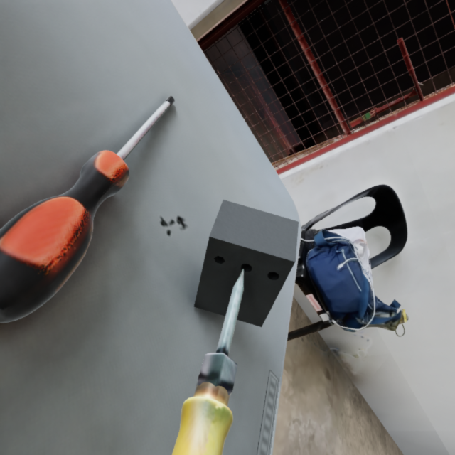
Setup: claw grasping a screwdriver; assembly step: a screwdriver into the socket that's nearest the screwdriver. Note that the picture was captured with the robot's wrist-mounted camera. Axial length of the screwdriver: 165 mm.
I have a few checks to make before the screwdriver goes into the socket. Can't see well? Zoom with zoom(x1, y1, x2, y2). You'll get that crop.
zoom(190, 240, 290, 340)
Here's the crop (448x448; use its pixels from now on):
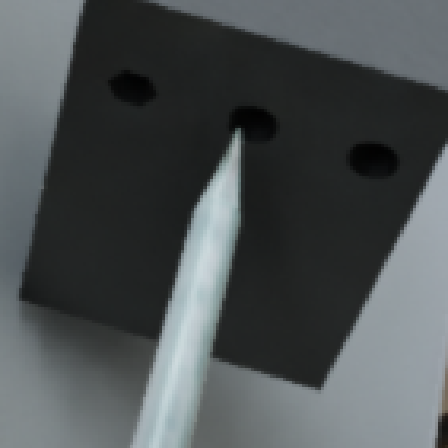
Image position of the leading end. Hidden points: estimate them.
(235, 142)
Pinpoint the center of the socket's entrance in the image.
(252, 124)
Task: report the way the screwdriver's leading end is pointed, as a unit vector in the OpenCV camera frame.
[0.21, -0.58, 0.79]
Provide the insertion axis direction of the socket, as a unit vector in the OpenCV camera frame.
[0.21, -0.64, 0.74]
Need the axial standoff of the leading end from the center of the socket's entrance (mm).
3
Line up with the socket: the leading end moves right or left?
Right
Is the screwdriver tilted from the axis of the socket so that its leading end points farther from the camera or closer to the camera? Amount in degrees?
5° farther
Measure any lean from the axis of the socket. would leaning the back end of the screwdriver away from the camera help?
yes
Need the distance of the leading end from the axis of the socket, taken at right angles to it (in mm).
2
